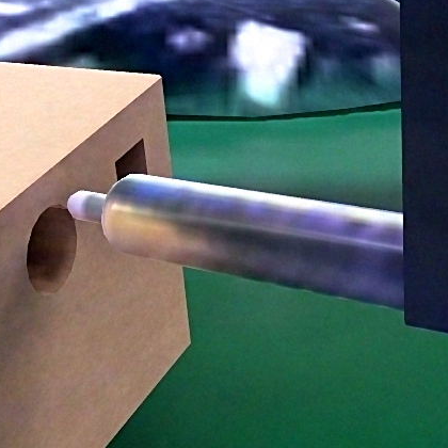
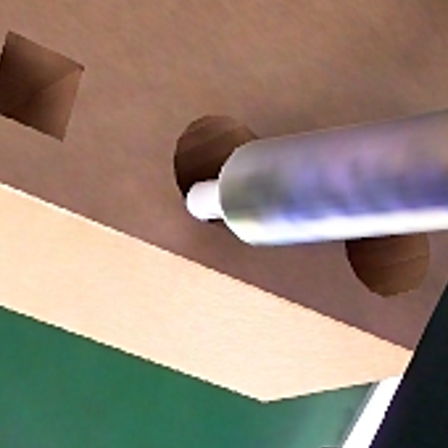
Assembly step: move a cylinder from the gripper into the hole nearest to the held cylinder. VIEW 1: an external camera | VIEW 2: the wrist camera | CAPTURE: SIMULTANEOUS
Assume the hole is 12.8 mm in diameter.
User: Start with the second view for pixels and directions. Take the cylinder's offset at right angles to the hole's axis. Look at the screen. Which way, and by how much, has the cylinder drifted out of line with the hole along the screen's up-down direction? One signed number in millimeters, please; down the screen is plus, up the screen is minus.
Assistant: +1.9 mm
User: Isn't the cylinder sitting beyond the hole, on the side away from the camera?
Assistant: No
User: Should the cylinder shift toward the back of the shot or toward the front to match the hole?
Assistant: Toward the back
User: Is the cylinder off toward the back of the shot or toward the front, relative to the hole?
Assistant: Toward the front
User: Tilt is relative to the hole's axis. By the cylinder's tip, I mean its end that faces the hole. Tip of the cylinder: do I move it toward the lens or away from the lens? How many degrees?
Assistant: Away from the lens, 4°
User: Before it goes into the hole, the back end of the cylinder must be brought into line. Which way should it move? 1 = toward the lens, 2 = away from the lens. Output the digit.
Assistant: 1
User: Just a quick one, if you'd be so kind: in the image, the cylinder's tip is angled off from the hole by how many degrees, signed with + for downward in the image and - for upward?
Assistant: -9°
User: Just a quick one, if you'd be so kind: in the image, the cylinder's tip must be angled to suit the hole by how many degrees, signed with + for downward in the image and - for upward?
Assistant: +9°
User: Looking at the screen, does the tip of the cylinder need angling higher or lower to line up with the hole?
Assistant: Lower
